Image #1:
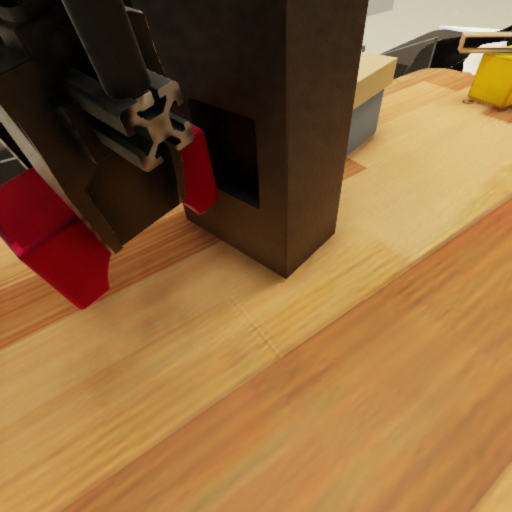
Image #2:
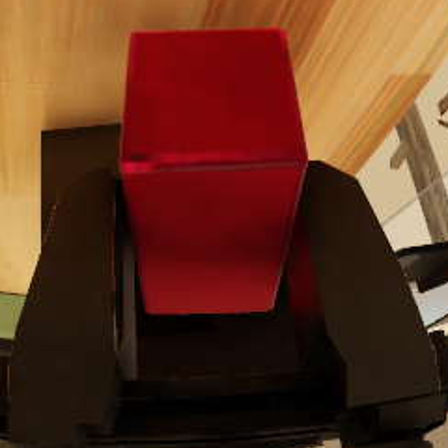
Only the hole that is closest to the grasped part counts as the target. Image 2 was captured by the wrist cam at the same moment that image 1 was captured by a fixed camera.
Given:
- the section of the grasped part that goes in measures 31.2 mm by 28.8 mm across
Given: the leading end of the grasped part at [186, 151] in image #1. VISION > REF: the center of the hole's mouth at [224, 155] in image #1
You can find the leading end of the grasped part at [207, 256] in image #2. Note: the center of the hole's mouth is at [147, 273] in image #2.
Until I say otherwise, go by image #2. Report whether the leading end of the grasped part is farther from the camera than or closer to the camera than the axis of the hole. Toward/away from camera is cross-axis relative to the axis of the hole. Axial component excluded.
farther
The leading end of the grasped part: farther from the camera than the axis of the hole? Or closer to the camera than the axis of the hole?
farther
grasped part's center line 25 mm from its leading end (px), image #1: [129, 191]
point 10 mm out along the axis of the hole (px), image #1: [202, 168]
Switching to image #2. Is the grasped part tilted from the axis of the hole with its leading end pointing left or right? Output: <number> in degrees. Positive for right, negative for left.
-1
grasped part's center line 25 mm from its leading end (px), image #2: [208, 202]
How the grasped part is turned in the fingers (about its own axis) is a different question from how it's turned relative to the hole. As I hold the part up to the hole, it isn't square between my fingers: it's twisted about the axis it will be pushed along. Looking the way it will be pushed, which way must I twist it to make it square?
Counterclockwise
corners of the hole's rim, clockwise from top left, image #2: [84, 220], [200, 208], [217, 329], [91, 341]
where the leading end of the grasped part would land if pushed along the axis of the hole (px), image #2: [207, 263]
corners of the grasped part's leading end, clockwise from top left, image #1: [146, 97], [205, 128], [221, 200], [172, 168]
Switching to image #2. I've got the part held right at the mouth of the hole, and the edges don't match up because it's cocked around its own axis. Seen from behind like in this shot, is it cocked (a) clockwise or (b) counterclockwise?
a
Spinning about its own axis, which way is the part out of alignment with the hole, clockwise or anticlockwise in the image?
It's out clockwise.
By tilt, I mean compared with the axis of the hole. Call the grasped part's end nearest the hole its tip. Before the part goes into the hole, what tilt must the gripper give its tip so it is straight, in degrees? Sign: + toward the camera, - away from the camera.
-8°
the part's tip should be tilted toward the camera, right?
no
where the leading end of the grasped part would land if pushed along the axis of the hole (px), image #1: [196, 145]
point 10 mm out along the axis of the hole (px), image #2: [144, 261]
